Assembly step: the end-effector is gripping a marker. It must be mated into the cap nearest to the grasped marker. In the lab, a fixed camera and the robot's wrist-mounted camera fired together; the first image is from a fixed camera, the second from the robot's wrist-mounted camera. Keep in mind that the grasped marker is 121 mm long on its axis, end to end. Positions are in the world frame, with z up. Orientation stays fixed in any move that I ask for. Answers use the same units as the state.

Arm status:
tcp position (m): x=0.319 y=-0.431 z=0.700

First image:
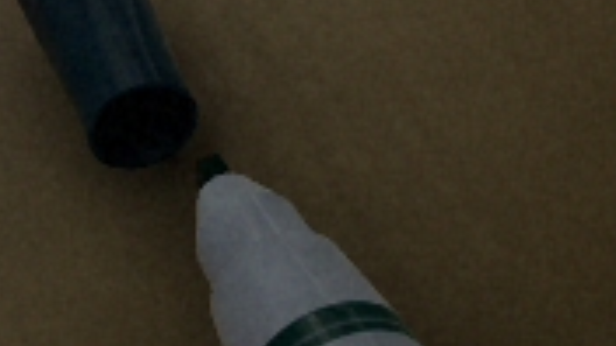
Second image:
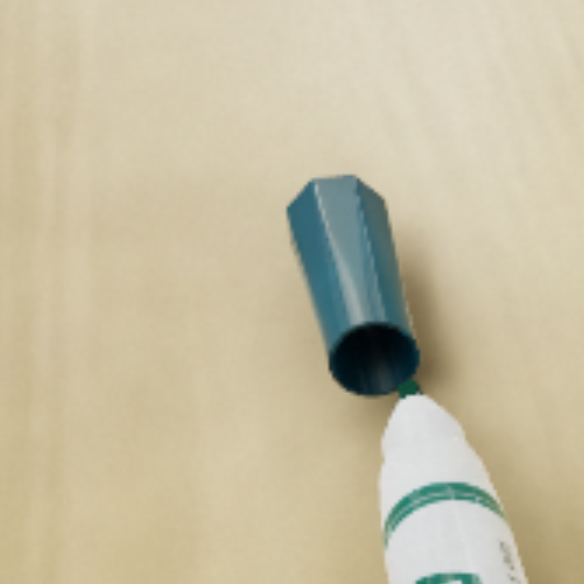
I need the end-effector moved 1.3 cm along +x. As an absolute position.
x=0.332 y=-0.431 z=0.700
